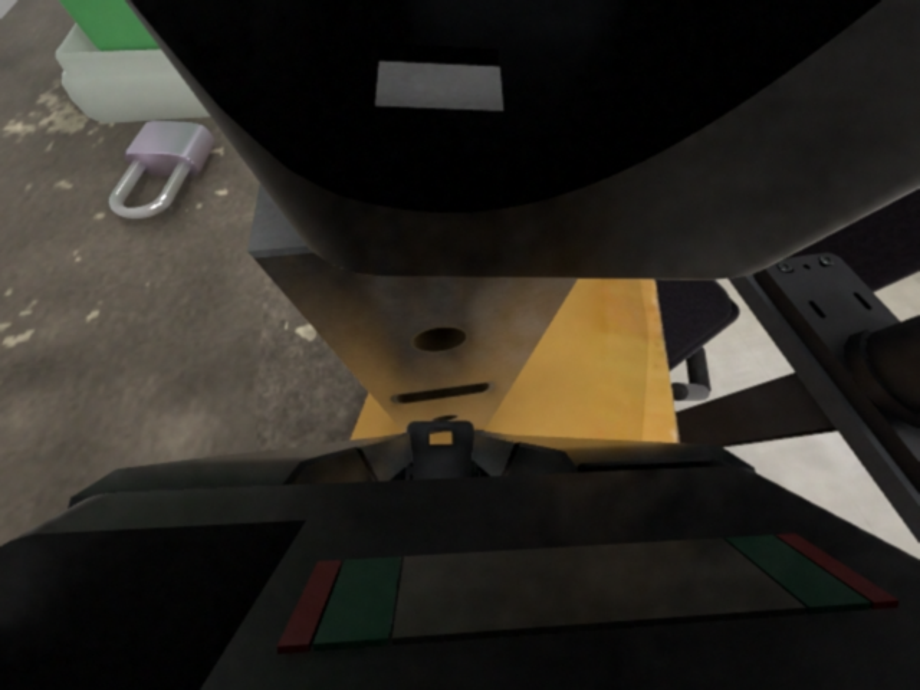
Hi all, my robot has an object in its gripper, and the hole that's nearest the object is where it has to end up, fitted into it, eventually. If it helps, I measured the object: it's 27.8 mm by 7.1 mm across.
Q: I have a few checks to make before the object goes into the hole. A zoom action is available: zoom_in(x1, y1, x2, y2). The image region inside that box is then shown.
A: zoom_in(310, 310, 500, 500)
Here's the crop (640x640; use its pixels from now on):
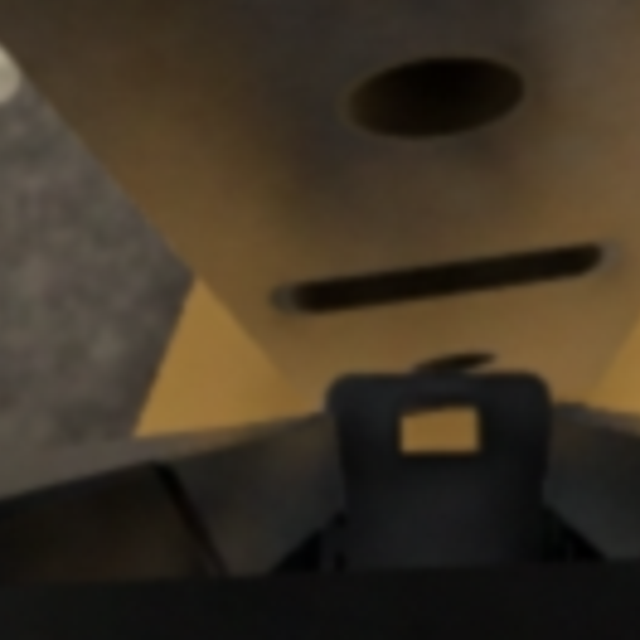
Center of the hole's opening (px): [448, 279]
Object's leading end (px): [438, 371]
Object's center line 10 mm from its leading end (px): [440, 469]
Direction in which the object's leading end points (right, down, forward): [-0.04, -0.92, 0.38]
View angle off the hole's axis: 74°
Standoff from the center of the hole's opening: 7.6 mm
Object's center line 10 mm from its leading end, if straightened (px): [450, 468]

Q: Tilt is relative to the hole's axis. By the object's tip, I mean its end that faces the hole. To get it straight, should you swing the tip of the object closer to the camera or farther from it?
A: farther

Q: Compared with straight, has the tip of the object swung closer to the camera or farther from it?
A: closer

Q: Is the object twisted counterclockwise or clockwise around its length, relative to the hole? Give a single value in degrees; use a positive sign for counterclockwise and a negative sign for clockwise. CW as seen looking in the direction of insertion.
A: -10

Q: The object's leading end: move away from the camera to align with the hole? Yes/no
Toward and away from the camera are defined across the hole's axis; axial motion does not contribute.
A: No

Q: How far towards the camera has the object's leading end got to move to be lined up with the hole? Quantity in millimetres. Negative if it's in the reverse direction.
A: 7.9

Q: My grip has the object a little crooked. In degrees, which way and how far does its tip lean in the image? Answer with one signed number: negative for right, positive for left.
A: -6°

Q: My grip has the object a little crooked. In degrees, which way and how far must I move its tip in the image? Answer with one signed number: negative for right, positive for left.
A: 6°
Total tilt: 7°
